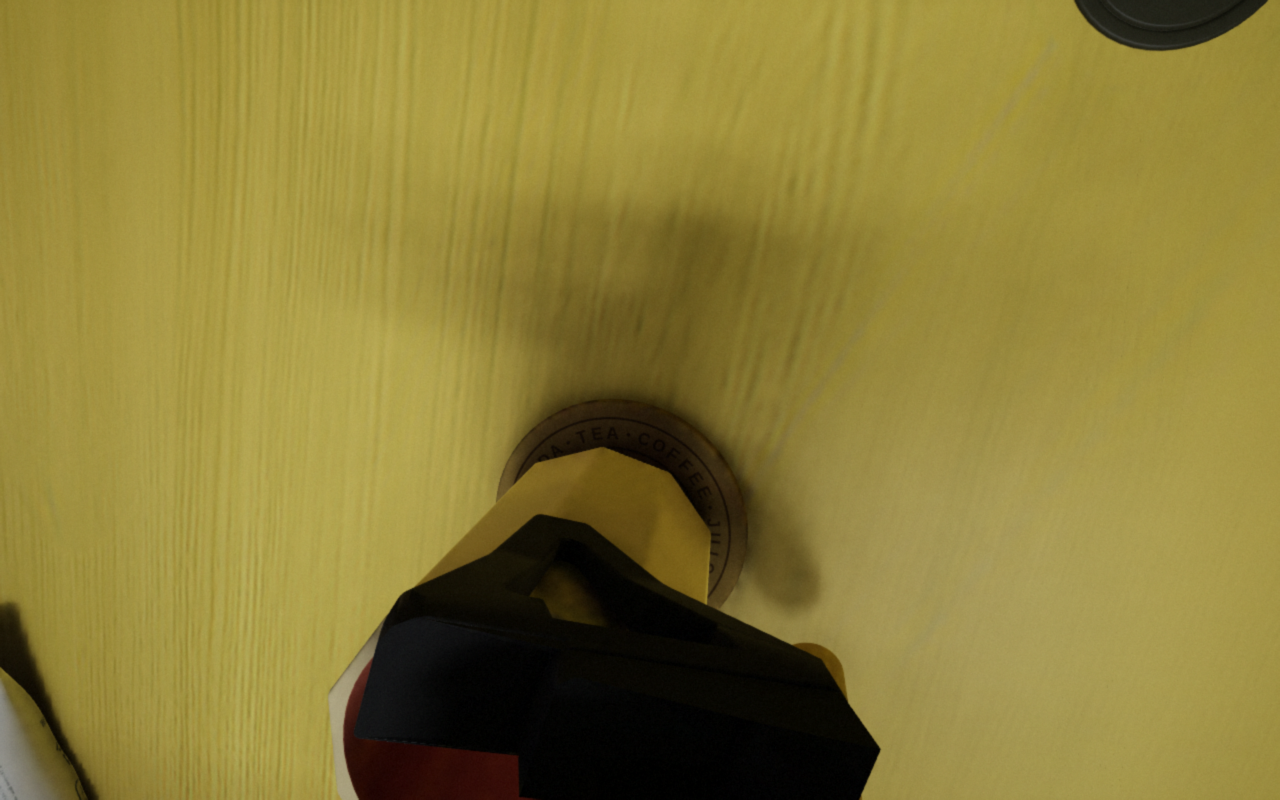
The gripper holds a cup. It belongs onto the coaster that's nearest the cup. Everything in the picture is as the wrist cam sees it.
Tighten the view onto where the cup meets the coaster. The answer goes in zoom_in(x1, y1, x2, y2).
zoom_in(310, 240, 830, 760)
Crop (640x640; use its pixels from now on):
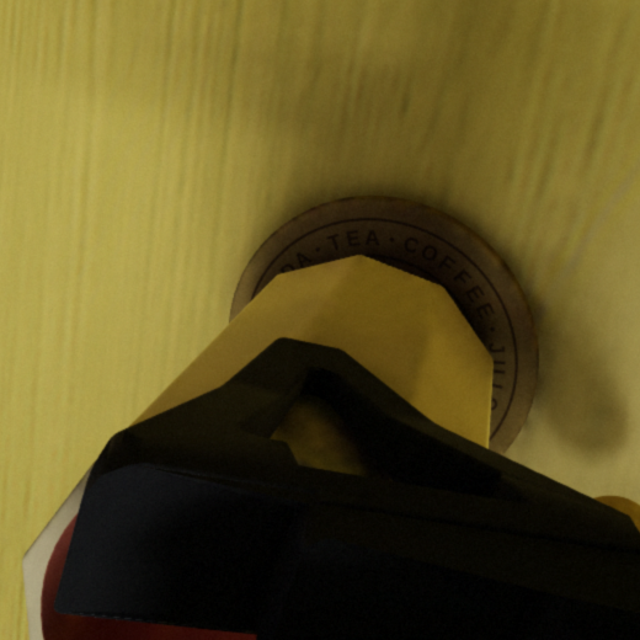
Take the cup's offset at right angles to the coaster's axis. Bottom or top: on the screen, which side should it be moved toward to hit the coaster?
top
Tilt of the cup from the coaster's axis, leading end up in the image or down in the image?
up
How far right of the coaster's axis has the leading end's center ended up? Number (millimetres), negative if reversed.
-3.0
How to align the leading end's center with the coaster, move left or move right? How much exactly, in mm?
3.0 mm right
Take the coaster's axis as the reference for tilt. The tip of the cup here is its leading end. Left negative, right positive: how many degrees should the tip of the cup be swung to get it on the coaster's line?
4°
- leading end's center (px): [359, 384]
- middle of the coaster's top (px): [376, 355]
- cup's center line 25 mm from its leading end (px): [340, 426]
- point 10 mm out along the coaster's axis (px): [367, 368]
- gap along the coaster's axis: 8.7 mm
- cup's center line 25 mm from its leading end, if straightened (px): [334, 423]
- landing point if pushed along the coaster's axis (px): [367, 372]
